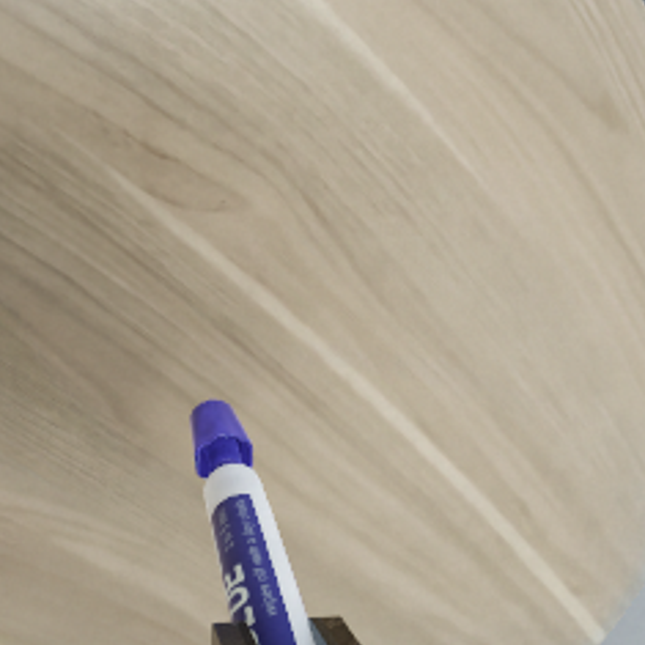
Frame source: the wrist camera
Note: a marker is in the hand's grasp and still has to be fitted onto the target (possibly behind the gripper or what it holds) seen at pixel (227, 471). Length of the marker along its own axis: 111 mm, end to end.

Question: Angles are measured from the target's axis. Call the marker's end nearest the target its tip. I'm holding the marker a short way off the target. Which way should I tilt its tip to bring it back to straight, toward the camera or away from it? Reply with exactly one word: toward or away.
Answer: toward
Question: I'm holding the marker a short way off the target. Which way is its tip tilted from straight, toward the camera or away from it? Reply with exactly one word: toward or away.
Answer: away
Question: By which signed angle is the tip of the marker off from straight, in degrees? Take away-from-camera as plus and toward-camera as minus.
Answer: +9°
